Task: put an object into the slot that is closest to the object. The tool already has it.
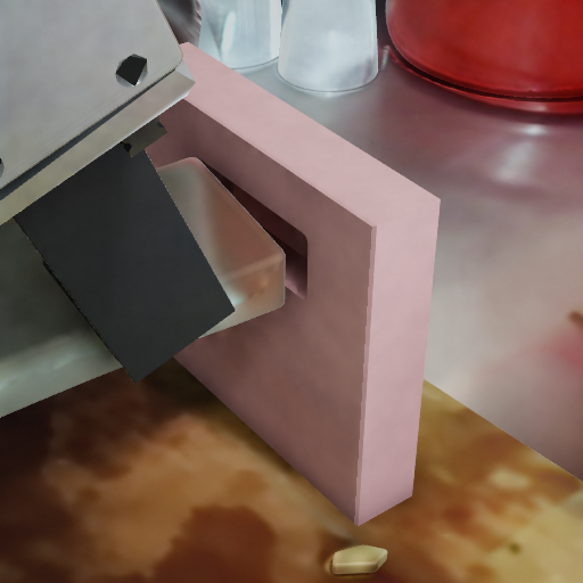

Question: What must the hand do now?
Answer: Swing the object's back end 7° towards the camera, pivoting on its leading end. Roll it 7° counterclockwise, as seen from its back end. Then slide it straight in.

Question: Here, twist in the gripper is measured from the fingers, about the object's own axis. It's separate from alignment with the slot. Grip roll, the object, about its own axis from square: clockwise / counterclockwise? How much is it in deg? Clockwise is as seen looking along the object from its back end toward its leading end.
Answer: 3° clockwise

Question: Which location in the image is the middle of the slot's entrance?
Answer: (249, 227)

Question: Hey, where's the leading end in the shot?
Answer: (242, 227)

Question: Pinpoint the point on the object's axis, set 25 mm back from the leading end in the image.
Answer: (155, 259)

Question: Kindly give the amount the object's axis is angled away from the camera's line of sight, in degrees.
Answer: 68

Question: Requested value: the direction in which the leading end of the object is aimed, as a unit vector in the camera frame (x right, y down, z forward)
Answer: [0.85, -0.34, 0.39]

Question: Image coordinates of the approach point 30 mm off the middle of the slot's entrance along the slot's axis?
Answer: (151, 265)

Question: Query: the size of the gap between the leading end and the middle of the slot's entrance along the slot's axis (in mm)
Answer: 2.2

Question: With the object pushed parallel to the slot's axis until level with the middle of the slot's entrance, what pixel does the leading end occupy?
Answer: (249, 225)

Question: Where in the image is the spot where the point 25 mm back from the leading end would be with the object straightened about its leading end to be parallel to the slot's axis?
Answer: (160, 259)
